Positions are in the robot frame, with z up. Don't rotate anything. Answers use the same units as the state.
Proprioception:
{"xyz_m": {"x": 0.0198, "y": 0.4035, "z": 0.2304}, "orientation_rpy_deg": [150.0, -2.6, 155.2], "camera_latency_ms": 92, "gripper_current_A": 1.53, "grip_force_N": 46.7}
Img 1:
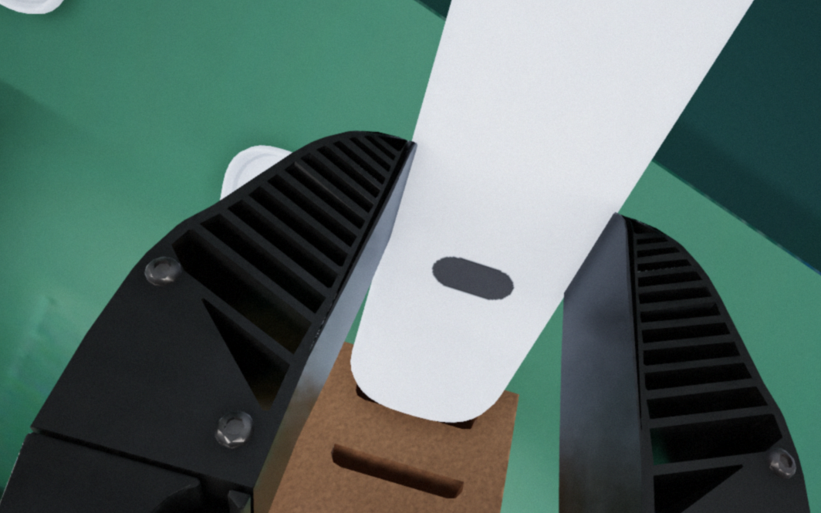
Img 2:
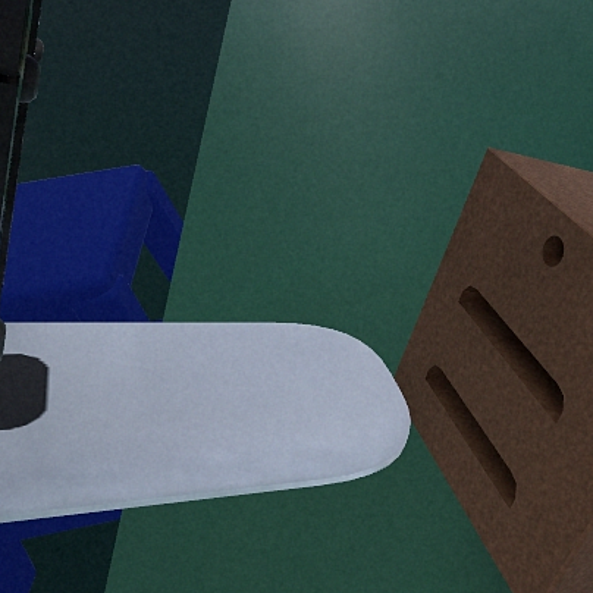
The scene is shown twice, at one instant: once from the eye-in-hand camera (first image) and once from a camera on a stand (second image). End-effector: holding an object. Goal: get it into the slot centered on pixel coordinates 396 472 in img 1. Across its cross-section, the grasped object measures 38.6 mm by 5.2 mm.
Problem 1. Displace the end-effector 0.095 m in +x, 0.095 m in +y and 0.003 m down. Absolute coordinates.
{"x": 0.1148, "y": 0.4985, "z": 0.2274}
